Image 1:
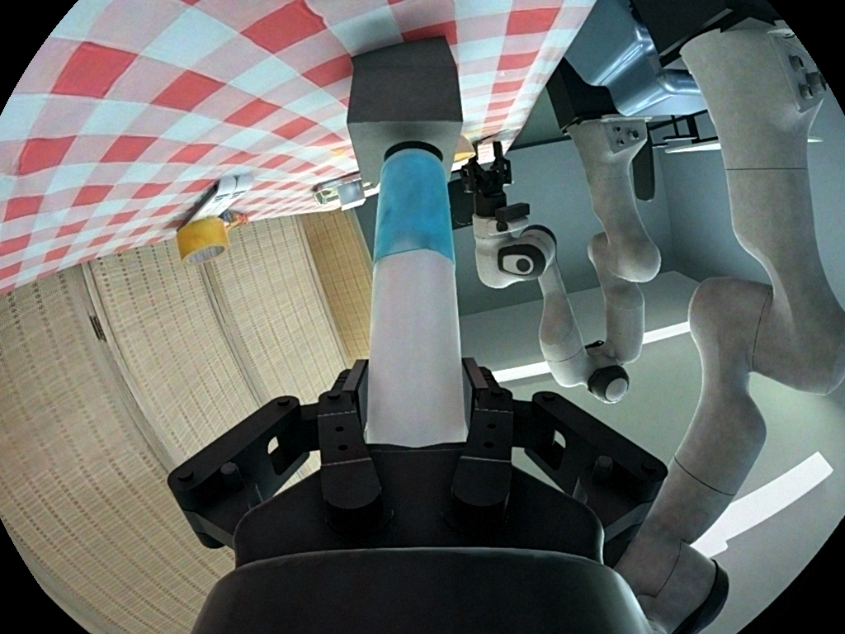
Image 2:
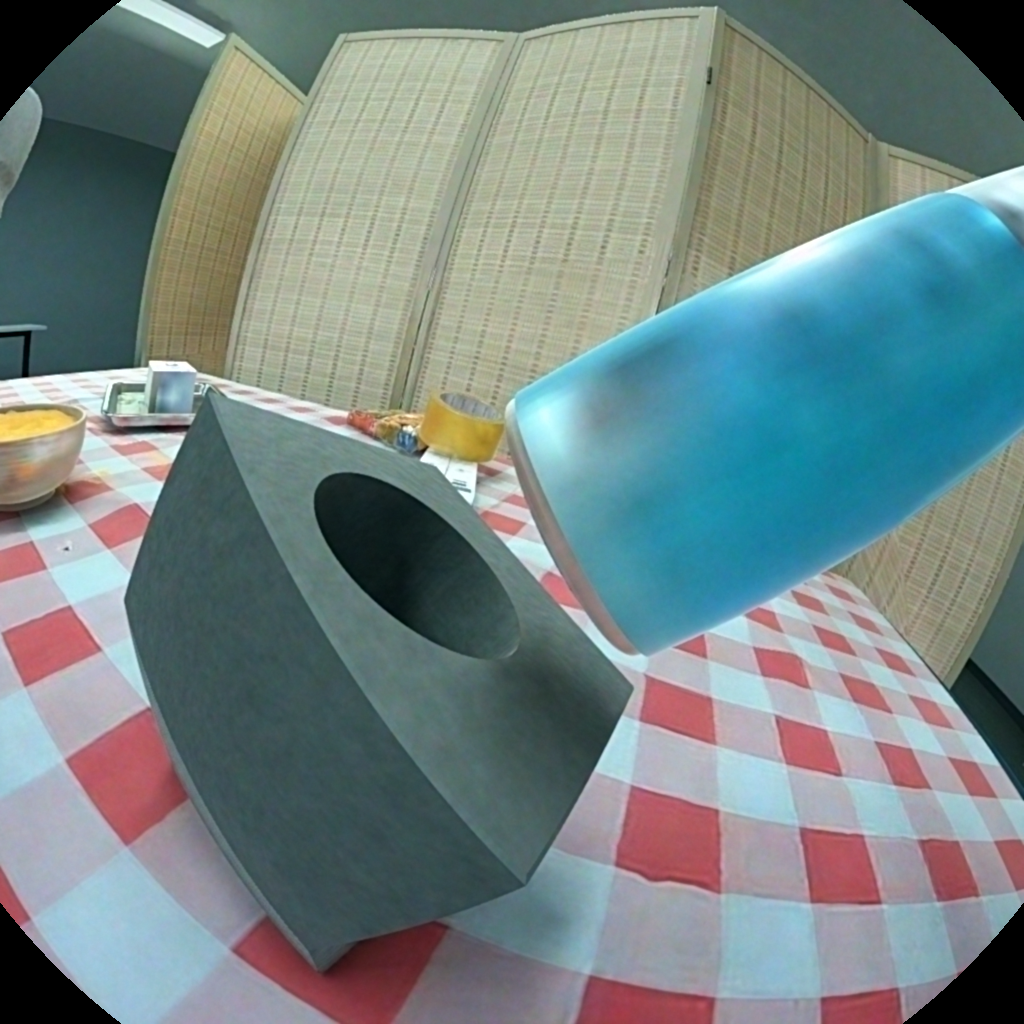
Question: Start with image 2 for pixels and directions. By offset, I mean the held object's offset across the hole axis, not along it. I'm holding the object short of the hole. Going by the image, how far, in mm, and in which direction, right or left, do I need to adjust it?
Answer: 14.8 mm, left

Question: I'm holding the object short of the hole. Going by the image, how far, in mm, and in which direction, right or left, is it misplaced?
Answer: 14.8 mm, right

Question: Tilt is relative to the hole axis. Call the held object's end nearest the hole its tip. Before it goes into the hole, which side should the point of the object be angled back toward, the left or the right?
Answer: It should be angled back toward the right.

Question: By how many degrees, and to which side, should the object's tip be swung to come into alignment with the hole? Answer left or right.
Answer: 19 degrees, right

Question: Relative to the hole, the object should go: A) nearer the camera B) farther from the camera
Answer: B

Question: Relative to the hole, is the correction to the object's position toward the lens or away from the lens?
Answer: Away from the lens

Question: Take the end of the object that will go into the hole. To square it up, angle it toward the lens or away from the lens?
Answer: Toward the lens

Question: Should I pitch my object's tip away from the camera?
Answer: No.
